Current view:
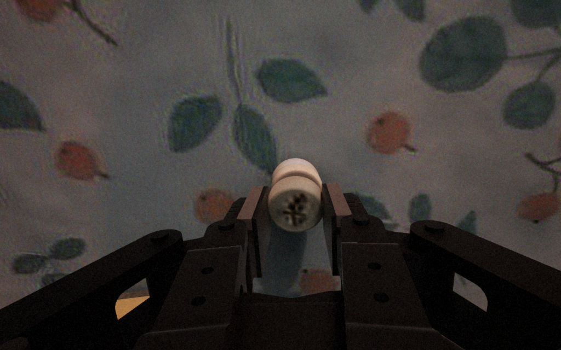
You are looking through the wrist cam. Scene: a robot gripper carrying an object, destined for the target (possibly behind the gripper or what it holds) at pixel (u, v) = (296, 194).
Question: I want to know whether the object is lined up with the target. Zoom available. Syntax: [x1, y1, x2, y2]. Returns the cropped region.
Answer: [250, 140, 350, 240]
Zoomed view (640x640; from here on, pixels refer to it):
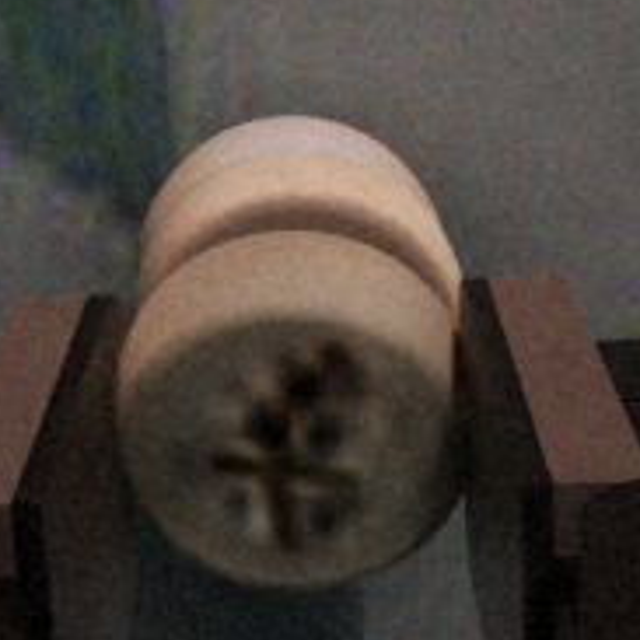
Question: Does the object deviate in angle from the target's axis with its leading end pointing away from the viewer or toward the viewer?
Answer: Toward
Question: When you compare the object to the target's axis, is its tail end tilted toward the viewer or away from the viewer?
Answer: Away
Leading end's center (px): (293, 372)
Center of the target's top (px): (298, 347)
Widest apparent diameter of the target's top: 329 px
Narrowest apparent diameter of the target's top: 298 px
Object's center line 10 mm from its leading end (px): (292, 455)
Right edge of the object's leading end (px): (465, 373)
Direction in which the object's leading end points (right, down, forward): [0.05, -0.48, 0.87]
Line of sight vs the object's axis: 33°
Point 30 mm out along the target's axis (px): (298, 564)
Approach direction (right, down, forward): [0.05, -0.36, 0.93]
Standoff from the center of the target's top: 3.8 mm
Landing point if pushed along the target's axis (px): (293, 349)
